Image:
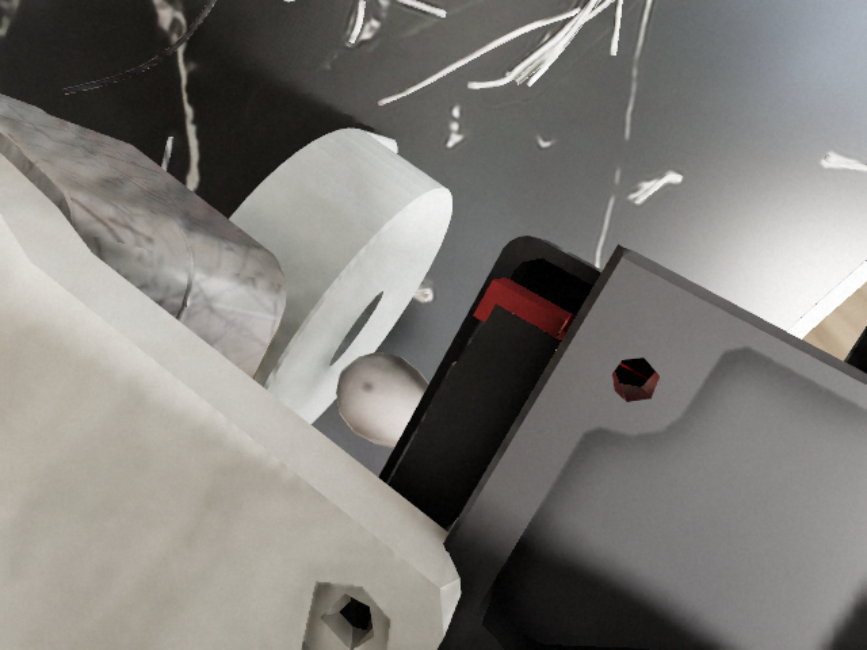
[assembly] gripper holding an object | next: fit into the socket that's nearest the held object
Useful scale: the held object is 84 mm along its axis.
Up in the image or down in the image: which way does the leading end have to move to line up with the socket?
Up

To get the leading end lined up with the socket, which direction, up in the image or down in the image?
Up

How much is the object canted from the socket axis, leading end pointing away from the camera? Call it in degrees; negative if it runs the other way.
11

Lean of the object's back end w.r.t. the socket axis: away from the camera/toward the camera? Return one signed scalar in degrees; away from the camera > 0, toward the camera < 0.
-11

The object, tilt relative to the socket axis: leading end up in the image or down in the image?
Down

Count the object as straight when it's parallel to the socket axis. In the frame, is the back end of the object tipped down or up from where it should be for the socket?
up

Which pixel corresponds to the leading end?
[343, 372]

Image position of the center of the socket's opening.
[356, 328]

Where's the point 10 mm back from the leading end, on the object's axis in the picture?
[382, 399]

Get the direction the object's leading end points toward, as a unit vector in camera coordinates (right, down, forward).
[-0.80, -0.50, 0.32]

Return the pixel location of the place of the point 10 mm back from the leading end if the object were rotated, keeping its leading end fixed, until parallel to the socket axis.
[383, 402]

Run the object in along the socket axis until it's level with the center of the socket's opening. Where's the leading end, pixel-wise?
[330, 362]
